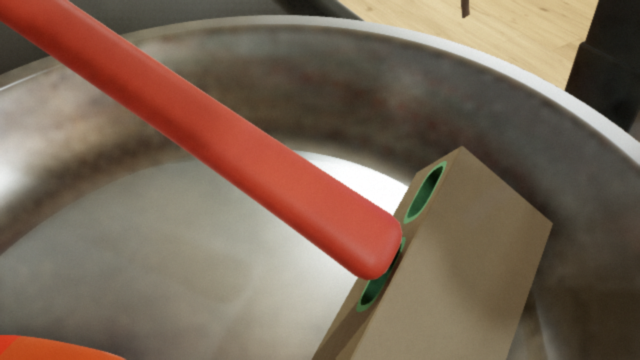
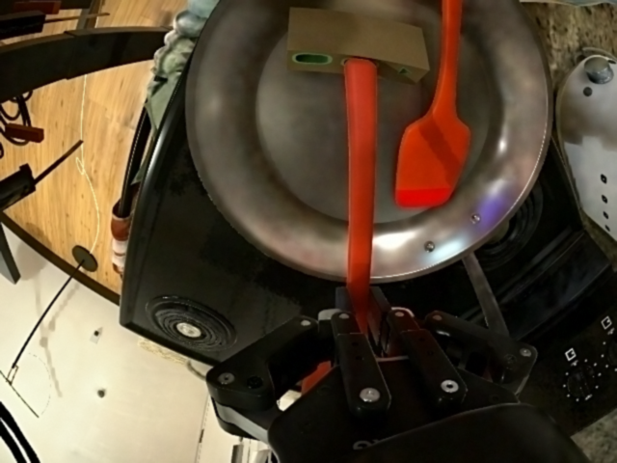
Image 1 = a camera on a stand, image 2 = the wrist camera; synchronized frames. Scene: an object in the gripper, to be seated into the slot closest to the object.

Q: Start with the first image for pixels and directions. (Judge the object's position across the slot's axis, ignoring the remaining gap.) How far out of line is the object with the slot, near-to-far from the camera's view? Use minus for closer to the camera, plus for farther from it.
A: -5 mm
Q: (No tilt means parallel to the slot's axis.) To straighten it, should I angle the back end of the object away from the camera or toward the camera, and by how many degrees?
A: Toward the camera, 5 degrees
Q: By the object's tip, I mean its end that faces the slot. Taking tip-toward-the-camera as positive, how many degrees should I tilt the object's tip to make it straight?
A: -5 degrees
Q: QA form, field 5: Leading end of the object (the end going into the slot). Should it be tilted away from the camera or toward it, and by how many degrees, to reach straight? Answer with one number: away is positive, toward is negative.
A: 5°
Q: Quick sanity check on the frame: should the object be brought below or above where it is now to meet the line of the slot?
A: Below
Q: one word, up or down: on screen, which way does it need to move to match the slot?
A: down
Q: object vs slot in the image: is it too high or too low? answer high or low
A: high
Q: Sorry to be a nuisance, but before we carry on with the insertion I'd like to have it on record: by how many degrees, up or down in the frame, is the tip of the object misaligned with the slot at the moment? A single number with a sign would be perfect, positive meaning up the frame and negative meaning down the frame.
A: +4°
